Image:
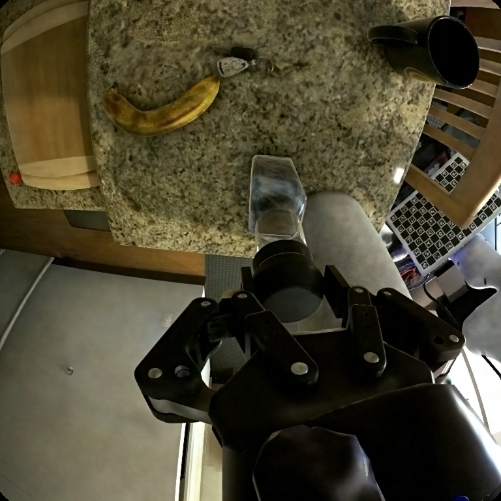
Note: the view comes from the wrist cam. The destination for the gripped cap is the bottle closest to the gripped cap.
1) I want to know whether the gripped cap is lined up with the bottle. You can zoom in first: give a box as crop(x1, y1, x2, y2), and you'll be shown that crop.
crop(220, 160, 360, 300)
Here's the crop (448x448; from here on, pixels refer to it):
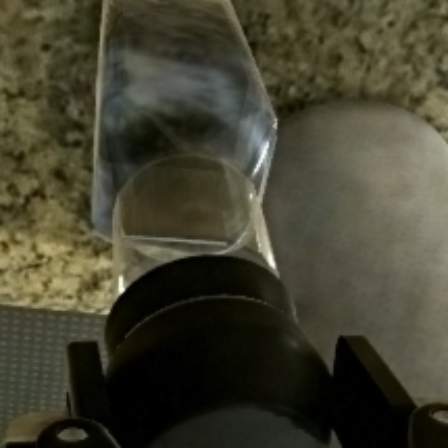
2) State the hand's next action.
Swing the gripped cap's back end 3.6° to the left, pivoting on its leading end. Move the gripped cap 2 mm further from the camera. Then slide it straight on.
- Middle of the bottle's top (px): (198, 307)
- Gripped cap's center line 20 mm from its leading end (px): (213, 390)
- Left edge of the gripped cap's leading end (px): (105, 346)
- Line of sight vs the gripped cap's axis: 43.6°
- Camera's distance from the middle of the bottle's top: 19.9 cm
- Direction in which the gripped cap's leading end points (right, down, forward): [-0.04, -0.63, 0.77]
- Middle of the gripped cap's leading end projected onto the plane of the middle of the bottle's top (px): (197, 301)
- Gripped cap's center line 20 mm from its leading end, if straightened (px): (207, 392)
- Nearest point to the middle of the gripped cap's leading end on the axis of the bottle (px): (202, 337)
